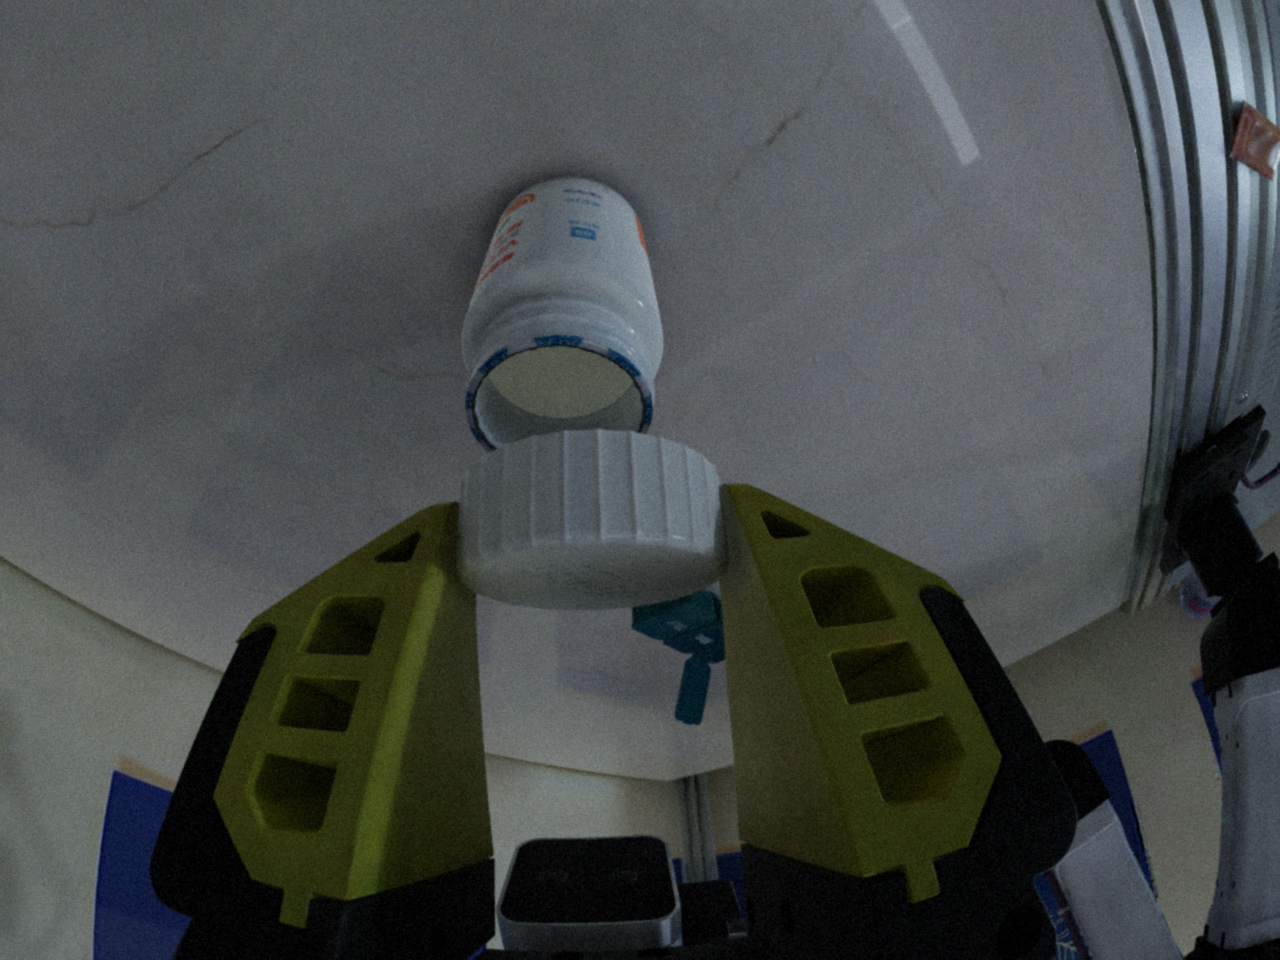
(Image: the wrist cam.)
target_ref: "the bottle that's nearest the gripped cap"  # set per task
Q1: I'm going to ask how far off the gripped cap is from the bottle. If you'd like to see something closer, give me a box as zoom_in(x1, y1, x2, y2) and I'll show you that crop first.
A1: zoom_in(370, 250, 770, 650)
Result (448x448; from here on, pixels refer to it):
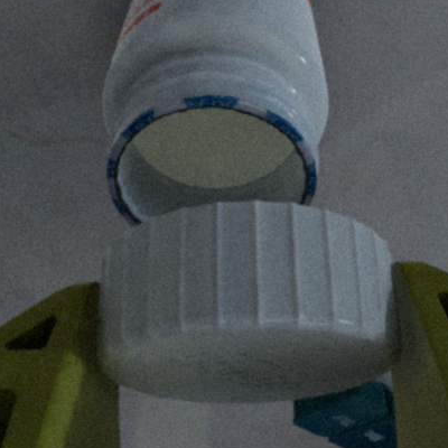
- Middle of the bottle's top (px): (210, 186)
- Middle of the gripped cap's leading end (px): (246, 272)
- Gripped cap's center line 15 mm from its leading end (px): (250, 372)
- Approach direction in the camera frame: [-0.08, -0.76, 0.65]
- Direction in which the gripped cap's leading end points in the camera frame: [-0.06, -0.90, 0.42]
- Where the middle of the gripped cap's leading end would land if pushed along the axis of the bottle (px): (244, 183)
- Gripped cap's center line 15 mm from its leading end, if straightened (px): (249, 360)

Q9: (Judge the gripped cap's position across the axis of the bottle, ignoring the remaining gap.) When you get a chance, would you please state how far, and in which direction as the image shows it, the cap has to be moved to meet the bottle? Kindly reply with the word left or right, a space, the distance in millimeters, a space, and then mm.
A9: left 5.7 mm

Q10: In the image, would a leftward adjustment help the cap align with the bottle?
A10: Yes

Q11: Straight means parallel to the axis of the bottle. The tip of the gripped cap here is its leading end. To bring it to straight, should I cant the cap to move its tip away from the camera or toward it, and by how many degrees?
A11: Tip away from the camera, 16°

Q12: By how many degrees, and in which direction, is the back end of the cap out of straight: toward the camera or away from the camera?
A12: 16°, away from the camera

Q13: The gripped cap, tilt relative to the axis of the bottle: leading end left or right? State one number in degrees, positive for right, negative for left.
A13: -1

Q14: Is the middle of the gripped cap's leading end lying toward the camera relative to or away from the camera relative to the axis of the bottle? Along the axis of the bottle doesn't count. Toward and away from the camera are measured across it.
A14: Toward
